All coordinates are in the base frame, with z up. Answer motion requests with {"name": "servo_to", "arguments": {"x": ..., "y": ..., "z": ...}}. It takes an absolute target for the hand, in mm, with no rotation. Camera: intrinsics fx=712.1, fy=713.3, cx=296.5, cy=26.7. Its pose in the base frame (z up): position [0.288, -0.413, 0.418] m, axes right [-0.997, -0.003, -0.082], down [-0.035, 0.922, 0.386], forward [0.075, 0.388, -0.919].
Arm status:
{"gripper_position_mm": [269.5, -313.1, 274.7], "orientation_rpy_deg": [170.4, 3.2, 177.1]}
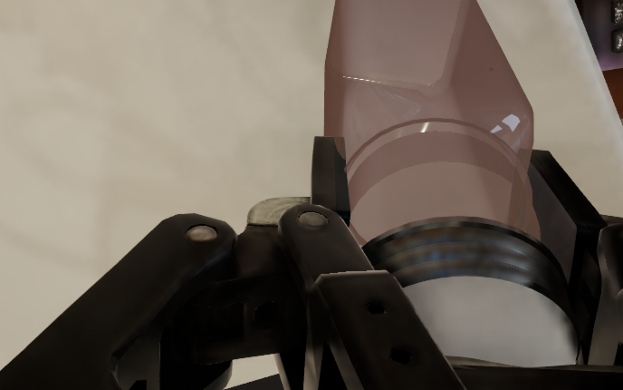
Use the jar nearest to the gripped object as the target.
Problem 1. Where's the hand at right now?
[269.5, -313.1, 274.7]

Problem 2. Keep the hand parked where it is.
{"name": "servo_to", "arguments": {"x": 269.5, "y": -313.1, "z": 274.7}}

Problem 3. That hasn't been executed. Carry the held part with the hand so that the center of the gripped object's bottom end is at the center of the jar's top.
{"name": "servo_to", "arguments": {"x": 271.3, "y": -323.2, "z": 271.5}}
